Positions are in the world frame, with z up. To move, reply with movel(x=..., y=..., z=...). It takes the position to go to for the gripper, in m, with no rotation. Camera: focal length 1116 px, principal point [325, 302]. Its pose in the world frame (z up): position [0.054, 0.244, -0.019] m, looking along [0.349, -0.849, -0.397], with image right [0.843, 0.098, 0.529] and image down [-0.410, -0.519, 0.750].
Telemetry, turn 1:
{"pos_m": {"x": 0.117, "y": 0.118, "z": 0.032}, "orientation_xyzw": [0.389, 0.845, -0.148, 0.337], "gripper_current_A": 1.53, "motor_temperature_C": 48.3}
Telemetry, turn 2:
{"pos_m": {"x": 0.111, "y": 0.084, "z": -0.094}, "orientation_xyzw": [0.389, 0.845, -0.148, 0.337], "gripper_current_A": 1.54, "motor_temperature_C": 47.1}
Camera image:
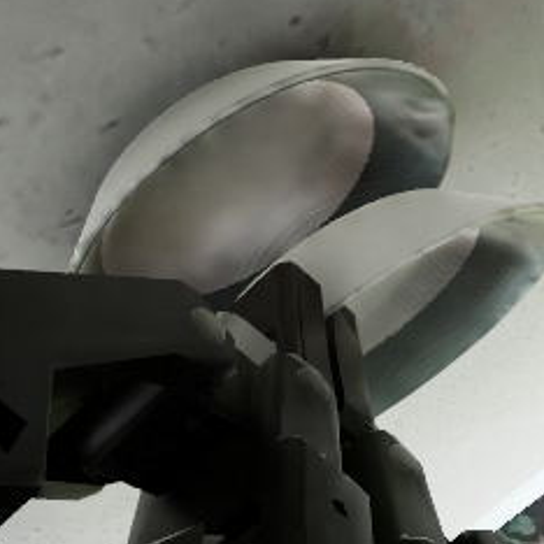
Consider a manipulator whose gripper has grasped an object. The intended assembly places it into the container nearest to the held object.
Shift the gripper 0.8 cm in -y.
movel(x=0.111, y=0.076, z=-0.094)
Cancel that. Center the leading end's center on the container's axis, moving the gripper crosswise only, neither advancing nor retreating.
movel(x=0.105, y=0.088, z=-0.094)
